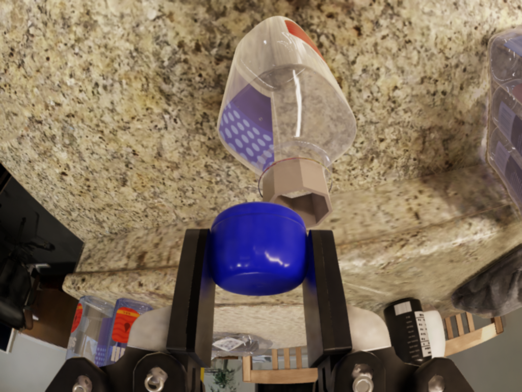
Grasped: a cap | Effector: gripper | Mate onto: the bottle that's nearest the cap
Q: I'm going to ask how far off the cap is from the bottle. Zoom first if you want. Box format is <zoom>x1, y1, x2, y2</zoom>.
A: <zoom>100, 142, 350, 392</zoom>
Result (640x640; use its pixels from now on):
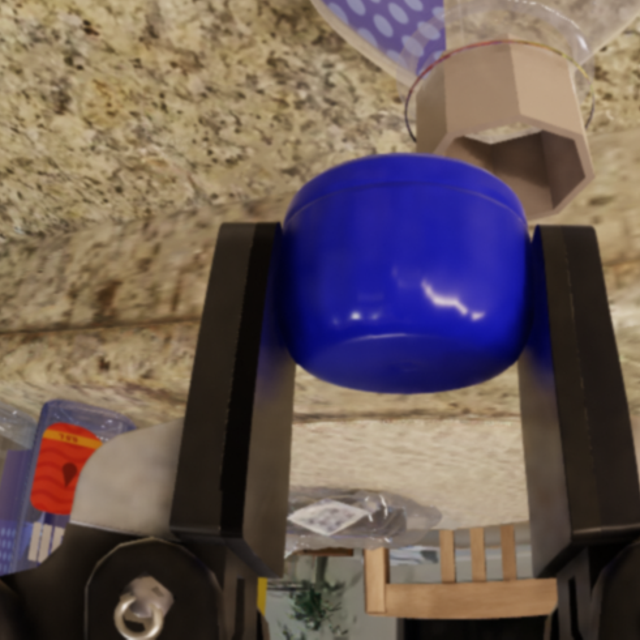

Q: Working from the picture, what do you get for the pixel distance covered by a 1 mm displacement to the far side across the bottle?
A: 4.2

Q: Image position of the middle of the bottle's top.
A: [507, 176]

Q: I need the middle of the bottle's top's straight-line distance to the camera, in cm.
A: 10.2 cm

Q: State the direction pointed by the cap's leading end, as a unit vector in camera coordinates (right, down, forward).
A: [-0.01, -0.80, 0.60]

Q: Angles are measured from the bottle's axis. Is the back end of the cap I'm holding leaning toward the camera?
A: No.

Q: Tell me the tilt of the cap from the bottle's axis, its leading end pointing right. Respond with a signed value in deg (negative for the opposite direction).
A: -0.2

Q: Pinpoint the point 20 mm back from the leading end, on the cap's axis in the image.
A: [405, 363]

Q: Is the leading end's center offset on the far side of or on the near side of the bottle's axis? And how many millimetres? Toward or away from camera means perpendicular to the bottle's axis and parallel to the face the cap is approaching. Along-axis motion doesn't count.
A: Near side, 5.9 mm

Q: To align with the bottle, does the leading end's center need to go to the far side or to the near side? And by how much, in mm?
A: Far side, 5.9 mm

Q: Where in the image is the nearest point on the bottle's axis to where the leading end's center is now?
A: [514, 236]

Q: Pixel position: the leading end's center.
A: [405, 217]

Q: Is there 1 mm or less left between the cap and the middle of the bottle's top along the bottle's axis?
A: No

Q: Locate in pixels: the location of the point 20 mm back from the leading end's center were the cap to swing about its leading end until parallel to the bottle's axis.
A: [404, 358]

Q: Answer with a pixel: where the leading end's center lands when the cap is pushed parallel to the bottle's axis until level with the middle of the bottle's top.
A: [405, 156]

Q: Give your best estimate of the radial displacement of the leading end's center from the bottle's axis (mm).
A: 15.6 mm
